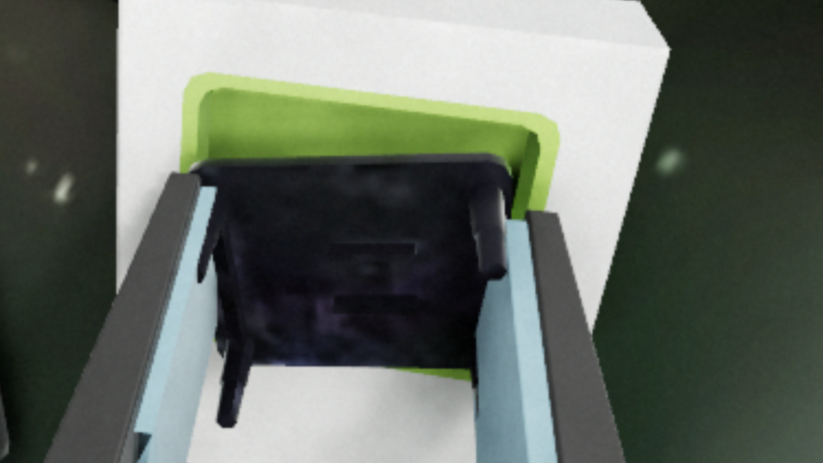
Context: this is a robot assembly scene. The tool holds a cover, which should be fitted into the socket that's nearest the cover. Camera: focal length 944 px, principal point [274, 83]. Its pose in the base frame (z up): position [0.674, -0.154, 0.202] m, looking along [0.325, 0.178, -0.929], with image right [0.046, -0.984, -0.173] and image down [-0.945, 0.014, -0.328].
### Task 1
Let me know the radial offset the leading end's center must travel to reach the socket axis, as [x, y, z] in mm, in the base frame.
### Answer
[0.6, 0.4, 0.6]
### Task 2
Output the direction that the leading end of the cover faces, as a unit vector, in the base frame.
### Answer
[0.78, 0.03, -0.62]
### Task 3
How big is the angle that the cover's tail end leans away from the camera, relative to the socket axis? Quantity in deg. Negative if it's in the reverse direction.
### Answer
+8
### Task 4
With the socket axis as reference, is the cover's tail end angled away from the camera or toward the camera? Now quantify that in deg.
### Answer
Away, 8°
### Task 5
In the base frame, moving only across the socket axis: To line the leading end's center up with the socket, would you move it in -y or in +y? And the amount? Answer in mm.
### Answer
+y, 0.4 mm
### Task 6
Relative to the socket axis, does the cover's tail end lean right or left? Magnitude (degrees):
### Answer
Right, 1°
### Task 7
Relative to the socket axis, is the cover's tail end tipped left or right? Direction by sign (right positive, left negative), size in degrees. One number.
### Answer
+1
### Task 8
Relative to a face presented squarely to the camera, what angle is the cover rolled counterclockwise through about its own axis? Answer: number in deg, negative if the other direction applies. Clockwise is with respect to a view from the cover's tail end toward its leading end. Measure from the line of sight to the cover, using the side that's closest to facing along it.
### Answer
+7
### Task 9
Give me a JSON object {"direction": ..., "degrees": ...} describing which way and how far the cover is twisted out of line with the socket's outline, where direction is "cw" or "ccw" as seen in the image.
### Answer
{"direction": "ccw", "degrees": 10}
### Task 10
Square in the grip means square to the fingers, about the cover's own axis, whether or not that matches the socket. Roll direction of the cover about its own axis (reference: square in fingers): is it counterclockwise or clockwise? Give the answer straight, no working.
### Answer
Counterclockwise
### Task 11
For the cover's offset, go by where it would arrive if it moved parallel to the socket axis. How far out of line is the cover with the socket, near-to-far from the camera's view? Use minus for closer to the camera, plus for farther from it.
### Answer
+0.8 mm
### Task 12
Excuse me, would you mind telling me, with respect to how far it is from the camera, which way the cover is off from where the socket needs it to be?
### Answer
Too far from the camera
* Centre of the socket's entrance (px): [352, 236]
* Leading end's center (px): [353, 261]
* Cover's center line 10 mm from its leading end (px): [350, 311]
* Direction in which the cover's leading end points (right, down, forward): [0.11, -0.54, 0.84]
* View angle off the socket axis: 34°
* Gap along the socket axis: 5.2 mm
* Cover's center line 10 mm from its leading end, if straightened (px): [349, 304]
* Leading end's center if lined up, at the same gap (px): [350, 256]
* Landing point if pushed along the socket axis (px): [355, 241]
